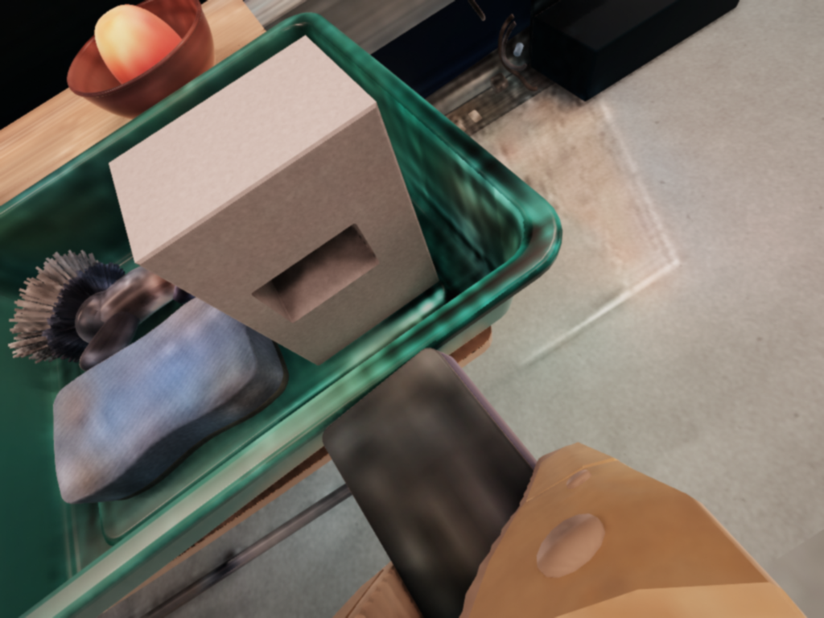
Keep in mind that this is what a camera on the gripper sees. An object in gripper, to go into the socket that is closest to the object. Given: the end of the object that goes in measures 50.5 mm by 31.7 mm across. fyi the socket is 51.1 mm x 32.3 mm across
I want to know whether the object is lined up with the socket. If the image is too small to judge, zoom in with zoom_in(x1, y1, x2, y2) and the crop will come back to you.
zoom_in(30, 118, 530, 618)
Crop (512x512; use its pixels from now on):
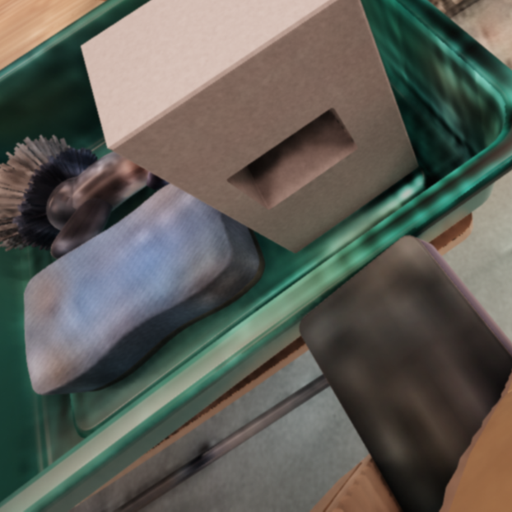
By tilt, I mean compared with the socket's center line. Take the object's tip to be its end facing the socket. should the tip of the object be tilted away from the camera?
yes
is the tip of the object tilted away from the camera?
no
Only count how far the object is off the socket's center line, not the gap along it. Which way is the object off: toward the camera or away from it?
Away from the camera, 2.5 mm.
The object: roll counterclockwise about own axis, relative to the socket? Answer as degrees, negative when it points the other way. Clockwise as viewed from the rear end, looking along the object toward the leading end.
9
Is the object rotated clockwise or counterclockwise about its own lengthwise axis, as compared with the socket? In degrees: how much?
Counterclockwise, 9°
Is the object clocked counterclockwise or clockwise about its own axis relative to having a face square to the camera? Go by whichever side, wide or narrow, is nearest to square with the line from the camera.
Counterclockwise
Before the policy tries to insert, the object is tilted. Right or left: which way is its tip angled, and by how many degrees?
Left, 3 degrees
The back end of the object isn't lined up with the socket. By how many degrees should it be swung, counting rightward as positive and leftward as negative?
-3°
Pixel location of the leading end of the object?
(366, 277)
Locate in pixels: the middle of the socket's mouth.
(298, 162)
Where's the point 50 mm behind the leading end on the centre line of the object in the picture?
(454, 405)
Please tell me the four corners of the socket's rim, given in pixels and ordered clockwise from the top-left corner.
(225, 180), (333, 106), (358, 148), (268, 210)
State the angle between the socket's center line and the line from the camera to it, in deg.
51°
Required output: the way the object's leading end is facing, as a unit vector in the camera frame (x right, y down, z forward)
[-0.58, -0.74, 0.34]
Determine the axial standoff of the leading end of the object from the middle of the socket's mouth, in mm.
59.6 mm
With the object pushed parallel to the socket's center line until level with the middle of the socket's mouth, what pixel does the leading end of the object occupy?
(299, 166)
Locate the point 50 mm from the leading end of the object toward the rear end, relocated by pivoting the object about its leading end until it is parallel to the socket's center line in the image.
(448, 413)
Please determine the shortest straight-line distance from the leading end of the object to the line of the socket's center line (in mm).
2.5 mm
